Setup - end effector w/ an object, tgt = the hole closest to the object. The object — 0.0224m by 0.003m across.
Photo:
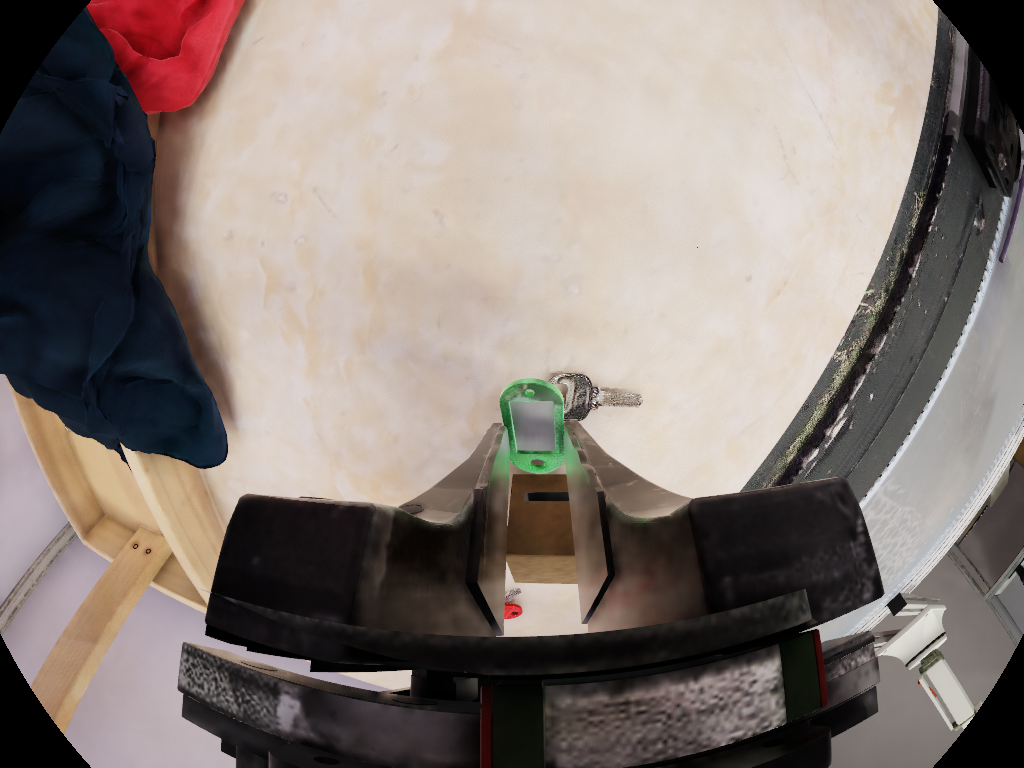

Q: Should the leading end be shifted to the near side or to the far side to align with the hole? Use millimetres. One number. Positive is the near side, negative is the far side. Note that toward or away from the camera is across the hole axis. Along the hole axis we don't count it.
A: +3.6

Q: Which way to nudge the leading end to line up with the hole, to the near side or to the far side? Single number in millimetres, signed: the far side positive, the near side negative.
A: -3.6

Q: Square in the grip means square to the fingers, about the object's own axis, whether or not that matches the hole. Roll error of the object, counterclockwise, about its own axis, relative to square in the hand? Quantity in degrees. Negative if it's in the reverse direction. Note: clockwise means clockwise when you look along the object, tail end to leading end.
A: -7

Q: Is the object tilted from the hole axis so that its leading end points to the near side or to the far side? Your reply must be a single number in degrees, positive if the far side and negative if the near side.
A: -4

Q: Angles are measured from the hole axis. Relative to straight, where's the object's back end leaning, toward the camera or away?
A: It's leaning away from the camera.

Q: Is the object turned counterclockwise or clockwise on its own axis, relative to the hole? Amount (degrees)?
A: Clockwise, 1°

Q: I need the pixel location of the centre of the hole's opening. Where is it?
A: x=554, y=496

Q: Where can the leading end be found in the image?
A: x=538, y=471

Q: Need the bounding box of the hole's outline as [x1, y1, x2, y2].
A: [526, 492, 581, 501]

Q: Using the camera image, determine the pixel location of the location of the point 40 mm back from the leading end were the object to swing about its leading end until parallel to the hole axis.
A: x=530, y=406

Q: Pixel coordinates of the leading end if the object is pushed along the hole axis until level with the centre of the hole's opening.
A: x=540, y=490
